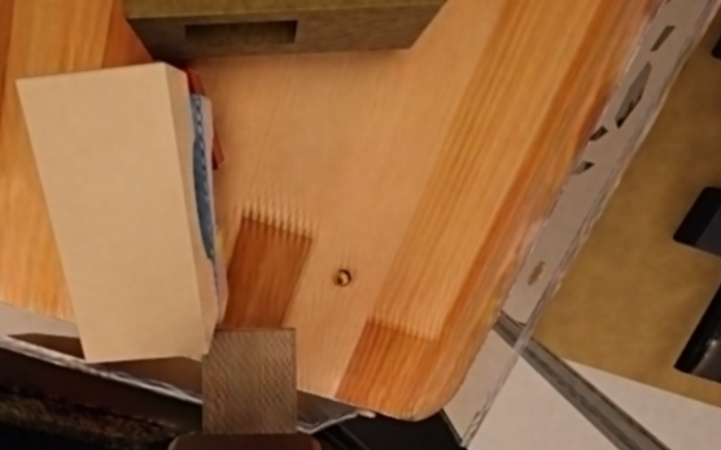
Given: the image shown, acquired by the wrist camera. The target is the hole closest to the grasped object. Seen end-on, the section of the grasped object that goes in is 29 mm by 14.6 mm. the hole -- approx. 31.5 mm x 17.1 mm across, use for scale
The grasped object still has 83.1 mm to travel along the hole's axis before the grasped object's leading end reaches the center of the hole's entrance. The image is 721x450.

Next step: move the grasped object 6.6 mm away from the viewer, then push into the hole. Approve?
No. That move goes the wrong way. Tilt the grasped object's tail end 9° away from the viewer, pivoting on its leading end. Move the grasped object 6.6 mm toward the viewer. Then slide it straight in.
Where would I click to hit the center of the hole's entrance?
[238, 34]
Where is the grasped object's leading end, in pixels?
[249, 328]
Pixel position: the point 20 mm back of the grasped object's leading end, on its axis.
[250, 390]
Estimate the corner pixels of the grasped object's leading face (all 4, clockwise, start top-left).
[201, 329], [206, 328], [292, 327], [296, 328]
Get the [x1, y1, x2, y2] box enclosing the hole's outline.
[176, 19, 297, 48]
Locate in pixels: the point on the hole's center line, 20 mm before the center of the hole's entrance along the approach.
[241, 112]
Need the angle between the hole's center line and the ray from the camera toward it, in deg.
71
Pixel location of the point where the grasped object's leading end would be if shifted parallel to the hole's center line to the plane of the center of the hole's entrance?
[238, 43]
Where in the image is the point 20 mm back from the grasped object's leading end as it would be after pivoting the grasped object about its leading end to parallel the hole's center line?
[251, 388]
